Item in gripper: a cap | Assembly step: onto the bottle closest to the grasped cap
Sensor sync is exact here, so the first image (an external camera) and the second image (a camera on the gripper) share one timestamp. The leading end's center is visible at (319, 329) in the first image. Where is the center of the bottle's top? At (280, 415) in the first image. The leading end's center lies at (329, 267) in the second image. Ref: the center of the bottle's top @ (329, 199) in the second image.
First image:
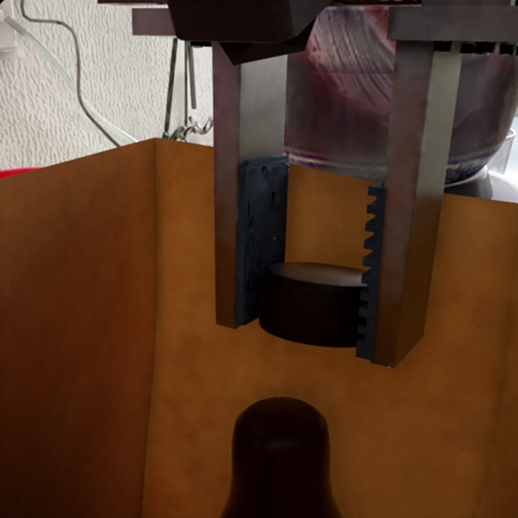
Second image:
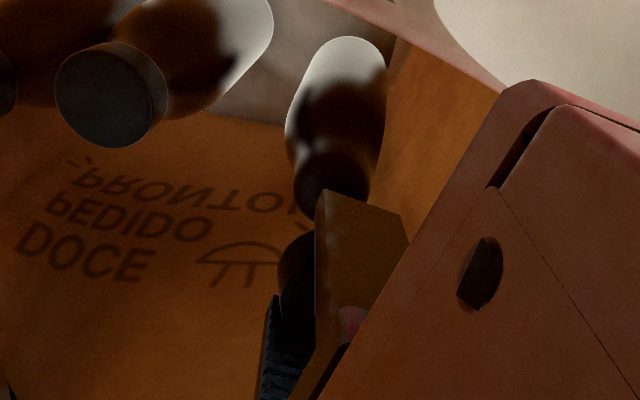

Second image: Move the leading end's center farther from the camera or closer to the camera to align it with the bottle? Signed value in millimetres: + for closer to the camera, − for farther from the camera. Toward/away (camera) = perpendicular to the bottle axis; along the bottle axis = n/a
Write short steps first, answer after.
The second image: leading end at (329, 267), bottle at (329, 199)
The first image: leading end at (319, 329), bottle at (280, 415)
Let g be the gap along the axis, d the offset away from the second image's camera, and s the offset to the right in the second image
s ≈ 2.9 mm
In the second image it looks 20.2 mm out along the axis: 0.46 g + 0.89 d - 0.02 s = 20.2
In the first image it looks 21.4 mm out along the axis: 0.83 g - 0.12 d + 0.55 s = 21.4
Solving: g = 25.3 mm, d = 9.7 mm
So: 9.7
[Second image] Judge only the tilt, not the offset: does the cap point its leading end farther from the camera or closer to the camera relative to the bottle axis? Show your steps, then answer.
Leading end at (329, 267)
10 mm back along its center line: (335, 290)
If it were straight, that would be at (327, 288)
The difference has a component of 1.7 px farther from the camera
At about 2.87 px/mm, that's 1.7 / 2.87 = 0.6 mm
Its back end leans asin(0.6 / 10) = 3° that way, so its leading end points closer to the camera
So: Closer
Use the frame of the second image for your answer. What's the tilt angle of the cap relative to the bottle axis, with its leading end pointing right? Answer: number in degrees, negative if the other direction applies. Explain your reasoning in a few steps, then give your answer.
Leading end at (329, 267)
10 mm back along its center line: (335, 290)
If it were straight, that would be at (327, 288)
The difference has a component of 8.1 px right
At about 3.58 px/mm, that's 8.1 / 3.58 = 2.3 mm
Its back end leans asin(2.3 / 10) = 13° that way, so its leading end points left
So: -13
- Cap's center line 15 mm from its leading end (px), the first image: (325, 272)
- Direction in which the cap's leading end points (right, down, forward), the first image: [-0.09, 0.98, 0.17]
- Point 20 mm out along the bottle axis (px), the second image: (325, 229)
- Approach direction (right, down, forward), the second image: [0.09, -0.46, 0.88]
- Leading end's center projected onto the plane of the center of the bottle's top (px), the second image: (334, 224)
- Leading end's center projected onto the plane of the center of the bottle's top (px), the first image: (318, 413)
